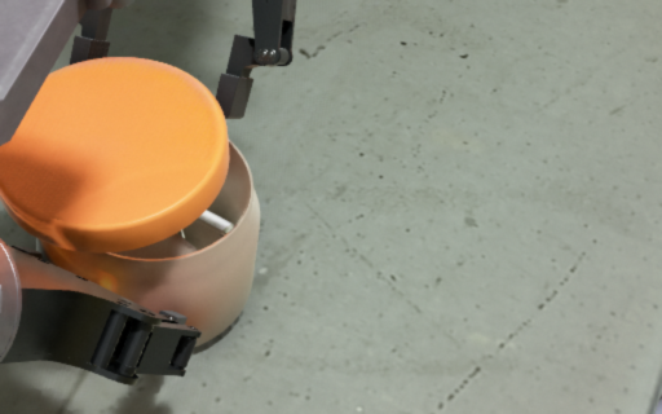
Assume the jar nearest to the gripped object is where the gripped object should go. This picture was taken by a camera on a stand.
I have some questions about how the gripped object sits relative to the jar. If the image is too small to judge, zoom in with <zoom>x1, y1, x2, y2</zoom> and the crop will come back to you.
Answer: <zoom>0, 0, 410, 410</zoom>
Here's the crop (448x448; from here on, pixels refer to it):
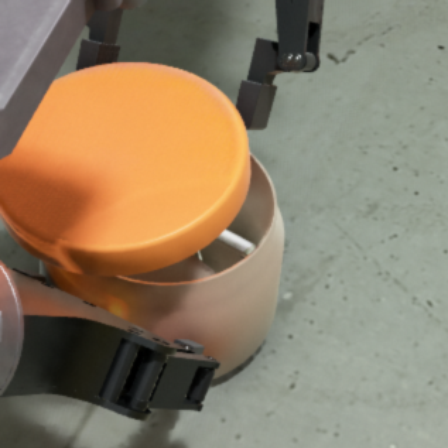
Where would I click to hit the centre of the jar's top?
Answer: (164, 200)
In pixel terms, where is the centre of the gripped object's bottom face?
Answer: (123, 176)
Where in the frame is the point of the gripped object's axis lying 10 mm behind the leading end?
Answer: (119, 157)
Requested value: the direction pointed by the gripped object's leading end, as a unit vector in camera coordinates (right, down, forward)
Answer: [0.01, 0.64, 0.77]
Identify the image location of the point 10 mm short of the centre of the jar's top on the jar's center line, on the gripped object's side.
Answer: (164, 181)
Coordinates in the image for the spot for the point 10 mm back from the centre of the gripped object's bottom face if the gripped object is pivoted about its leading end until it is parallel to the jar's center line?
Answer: (123, 156)
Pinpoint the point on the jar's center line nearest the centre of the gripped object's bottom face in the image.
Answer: (165, 164)
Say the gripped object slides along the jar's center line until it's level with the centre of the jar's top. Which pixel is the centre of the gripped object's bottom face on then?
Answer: (122, 212)
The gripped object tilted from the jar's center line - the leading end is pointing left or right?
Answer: Right
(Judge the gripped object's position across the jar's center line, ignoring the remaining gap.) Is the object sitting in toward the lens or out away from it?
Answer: in
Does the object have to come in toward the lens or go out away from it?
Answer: out
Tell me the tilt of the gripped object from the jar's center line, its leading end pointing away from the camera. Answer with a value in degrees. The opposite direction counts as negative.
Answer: 2
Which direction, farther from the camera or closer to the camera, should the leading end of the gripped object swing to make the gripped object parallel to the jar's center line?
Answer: Closer
